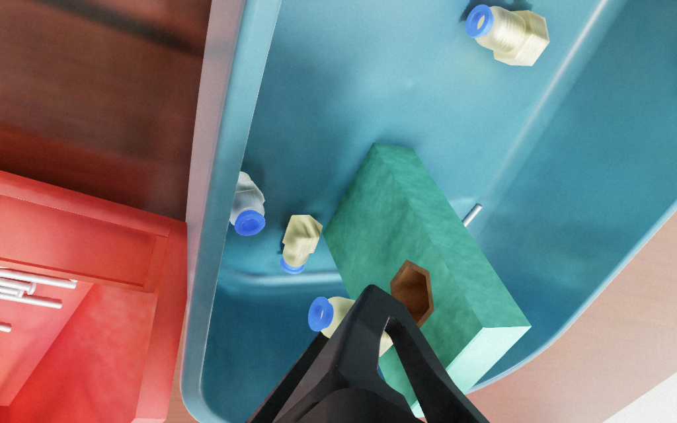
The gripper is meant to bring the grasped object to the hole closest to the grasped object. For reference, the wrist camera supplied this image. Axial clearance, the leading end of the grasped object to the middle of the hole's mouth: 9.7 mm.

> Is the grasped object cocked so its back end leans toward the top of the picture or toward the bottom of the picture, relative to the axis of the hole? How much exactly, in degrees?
11.4° up
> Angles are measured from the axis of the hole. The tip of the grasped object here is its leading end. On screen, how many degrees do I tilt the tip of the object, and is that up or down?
11.4°, up
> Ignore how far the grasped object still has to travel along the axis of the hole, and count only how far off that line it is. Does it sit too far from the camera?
Yes.
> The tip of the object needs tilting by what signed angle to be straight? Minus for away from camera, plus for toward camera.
+2.9°
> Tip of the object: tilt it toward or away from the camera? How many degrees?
Toward, 2.9°
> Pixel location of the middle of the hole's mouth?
[410, 295]
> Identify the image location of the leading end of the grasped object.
[382, 328]
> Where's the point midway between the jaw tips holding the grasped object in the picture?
[362, 316]
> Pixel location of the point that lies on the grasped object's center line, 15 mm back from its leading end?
[345, 319]
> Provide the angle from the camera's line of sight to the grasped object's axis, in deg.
52.0
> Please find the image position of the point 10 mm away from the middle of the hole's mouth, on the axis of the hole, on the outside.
[386, 295]
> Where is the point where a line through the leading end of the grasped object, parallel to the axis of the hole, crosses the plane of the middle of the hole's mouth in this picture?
[405, 327]
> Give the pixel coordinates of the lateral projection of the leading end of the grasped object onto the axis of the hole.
[387, 295]
